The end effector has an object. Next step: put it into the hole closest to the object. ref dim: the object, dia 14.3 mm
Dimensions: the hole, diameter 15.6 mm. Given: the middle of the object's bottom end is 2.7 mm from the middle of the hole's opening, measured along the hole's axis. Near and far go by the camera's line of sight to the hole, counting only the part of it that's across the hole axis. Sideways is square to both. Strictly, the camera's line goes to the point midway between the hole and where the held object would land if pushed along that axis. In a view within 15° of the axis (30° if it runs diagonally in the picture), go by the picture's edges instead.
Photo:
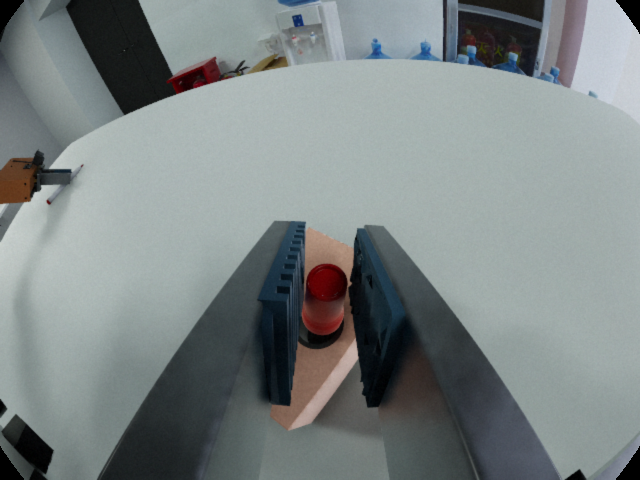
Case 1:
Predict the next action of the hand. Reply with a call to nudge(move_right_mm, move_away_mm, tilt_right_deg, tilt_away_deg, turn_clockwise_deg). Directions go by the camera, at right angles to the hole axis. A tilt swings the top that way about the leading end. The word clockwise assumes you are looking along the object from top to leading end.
nudge(-2.9, -0.5, -9, 9, 0)

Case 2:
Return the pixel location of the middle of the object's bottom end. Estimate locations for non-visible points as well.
(322, 315)

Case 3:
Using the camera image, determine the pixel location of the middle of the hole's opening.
(317, 323)

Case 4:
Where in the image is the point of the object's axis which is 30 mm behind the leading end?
(326, 284)

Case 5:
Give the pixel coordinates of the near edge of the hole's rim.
(328, 340)

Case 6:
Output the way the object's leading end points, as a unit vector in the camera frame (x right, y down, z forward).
[-0.03, 0.52, 0.85]

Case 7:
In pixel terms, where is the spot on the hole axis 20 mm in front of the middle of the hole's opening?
(304, 304)

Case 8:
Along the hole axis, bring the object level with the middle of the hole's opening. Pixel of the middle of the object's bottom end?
(323, 318)
